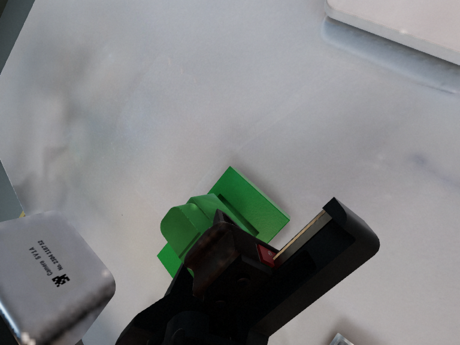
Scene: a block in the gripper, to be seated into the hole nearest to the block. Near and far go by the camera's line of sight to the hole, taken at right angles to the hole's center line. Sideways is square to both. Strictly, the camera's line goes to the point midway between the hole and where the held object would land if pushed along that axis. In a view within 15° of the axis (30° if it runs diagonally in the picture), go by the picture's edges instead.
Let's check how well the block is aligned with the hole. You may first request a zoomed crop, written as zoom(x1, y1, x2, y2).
zoom(150, 170, 290, 310)
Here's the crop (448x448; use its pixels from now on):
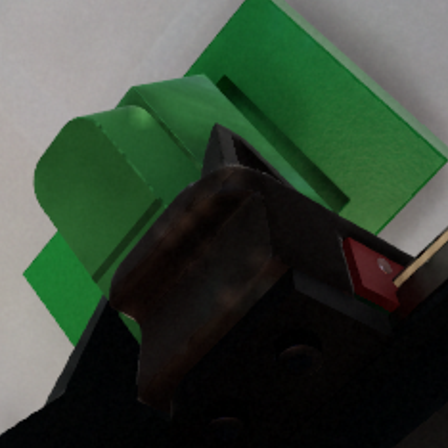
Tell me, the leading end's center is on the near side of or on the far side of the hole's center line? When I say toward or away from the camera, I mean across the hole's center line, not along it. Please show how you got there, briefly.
Leading end at (239, 175), hole at (256, 165)
Gap along the axis ≈ 25.7 mm
Pushed straight in, it lands at (265, 160)
Its miss has a component of 10.3 px to the near side
Scale that way ≈ 2.58 px/mm
Offset = 10.3 / 2.58 = 4.0 mm
Answer: near side
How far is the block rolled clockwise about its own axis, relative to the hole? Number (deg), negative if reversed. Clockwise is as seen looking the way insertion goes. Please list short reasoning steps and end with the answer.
Across its leading end, its midline runs from (176, 106) to (309, 254)
Matched to the hole, that would run from (176, 107) to (310, 253)
So it's rolled about 1° clockwise
Answer: 1
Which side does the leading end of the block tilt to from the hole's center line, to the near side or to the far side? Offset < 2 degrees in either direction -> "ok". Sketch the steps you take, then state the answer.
If it were straight, the block would be seen about 25° from end-on
It's seen about 30° from end-on
Its tail end leans 30 - 25 = 5° to the far side, so its leading end points to the near side
Answer: near side
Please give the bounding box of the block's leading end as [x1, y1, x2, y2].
[151, 72, 342, 286]
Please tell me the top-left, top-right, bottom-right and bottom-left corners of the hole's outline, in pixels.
(224, 73), (351, 200), (291, 264), (173, 135)
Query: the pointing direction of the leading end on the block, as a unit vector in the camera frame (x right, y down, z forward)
[0.41, 0.02, 0.91]
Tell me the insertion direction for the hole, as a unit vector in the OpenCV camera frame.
[0.35, 0.08, 0.94]
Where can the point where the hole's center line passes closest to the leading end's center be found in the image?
(228, 181)
